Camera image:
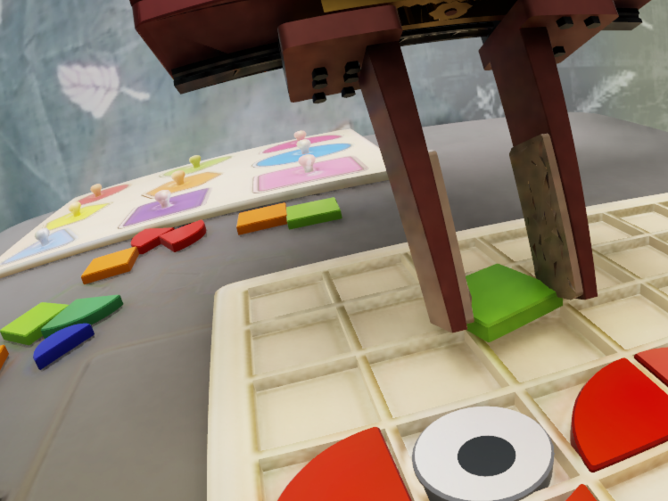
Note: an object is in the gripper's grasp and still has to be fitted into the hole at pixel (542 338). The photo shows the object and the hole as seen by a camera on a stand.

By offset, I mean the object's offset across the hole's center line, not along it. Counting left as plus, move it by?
-12.2 mm

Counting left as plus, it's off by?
12.2 mm

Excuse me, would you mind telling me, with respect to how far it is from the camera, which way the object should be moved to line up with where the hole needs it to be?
Nearer the camera

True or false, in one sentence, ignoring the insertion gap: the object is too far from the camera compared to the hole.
True, it is too far from the camera.

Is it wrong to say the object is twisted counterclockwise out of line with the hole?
No

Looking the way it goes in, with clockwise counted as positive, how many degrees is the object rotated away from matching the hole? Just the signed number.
-16

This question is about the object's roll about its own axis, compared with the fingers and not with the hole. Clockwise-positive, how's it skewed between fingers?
-19°

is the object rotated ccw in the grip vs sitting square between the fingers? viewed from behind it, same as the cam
yes
